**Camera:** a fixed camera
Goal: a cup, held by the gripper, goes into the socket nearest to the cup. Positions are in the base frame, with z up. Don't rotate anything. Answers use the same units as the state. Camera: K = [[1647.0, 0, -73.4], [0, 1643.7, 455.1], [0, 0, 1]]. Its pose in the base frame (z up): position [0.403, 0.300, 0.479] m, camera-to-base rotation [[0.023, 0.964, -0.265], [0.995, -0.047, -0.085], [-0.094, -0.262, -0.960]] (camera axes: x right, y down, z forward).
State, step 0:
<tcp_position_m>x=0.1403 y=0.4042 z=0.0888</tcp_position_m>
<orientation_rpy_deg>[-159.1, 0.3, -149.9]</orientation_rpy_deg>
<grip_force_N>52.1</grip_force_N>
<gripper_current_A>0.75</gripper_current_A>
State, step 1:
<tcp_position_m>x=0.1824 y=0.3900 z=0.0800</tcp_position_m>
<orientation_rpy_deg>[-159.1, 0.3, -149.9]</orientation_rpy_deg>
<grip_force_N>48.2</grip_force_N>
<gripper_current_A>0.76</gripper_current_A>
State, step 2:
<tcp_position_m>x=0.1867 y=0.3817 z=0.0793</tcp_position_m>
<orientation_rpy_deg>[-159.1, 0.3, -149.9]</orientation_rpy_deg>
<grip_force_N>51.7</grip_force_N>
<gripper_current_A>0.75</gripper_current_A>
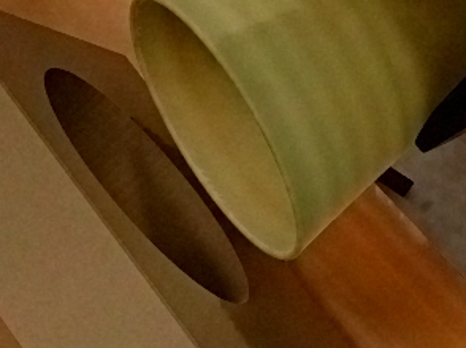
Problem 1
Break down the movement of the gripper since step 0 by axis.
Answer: x=0.0464 y=-0.0225 z=-0.0095

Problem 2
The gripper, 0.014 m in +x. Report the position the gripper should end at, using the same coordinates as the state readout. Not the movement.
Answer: x=0.2007 y=0.3817 z=0.0793
